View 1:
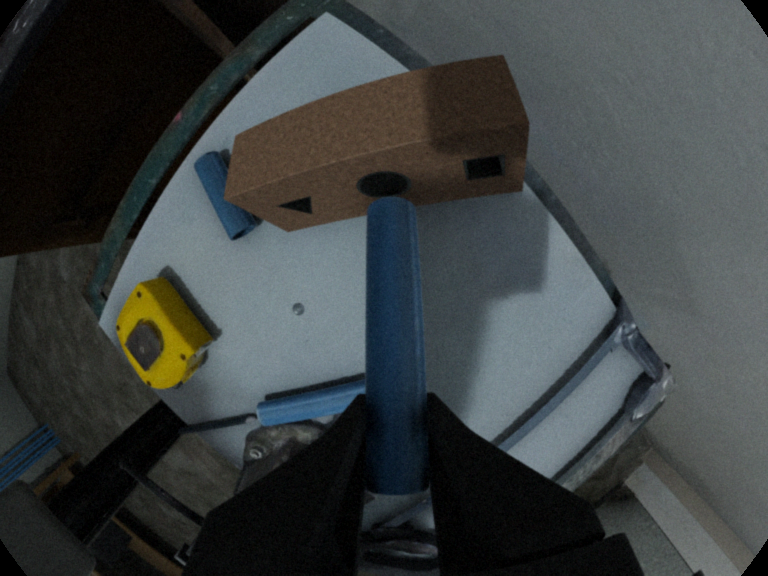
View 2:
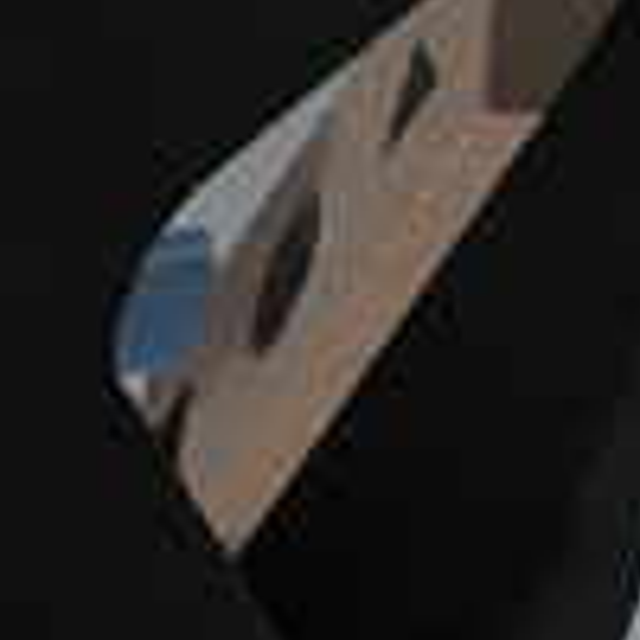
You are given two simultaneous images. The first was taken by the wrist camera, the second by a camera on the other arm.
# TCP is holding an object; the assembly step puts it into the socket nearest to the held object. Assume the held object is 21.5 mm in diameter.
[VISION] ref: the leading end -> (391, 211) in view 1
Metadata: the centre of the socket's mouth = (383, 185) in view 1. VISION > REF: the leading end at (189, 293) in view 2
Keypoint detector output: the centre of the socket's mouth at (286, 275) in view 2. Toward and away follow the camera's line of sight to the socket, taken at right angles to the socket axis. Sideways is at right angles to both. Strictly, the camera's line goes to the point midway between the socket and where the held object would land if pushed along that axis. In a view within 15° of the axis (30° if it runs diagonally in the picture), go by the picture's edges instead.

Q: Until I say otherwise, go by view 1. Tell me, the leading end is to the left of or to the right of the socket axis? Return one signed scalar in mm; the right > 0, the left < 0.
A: +2.7
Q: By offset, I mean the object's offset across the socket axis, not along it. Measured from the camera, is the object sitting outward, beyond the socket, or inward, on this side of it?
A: Inward
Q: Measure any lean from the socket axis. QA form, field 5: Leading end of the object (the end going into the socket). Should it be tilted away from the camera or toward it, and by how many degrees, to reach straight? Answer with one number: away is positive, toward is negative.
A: -12°
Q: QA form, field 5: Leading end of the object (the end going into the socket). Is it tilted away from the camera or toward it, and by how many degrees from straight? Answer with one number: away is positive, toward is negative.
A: 12°
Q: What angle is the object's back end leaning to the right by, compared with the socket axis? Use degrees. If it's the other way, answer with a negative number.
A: -1
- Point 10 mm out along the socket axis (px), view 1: (384, 204)
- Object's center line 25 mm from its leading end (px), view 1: (392, 261)
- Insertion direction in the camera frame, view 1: [-0.04, -0.98, 0.18]
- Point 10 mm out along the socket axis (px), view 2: (225, 276)
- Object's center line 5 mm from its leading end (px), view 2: (156, 301)
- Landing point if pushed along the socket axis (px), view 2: (277, 291)
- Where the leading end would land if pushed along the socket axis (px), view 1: (389, 183)
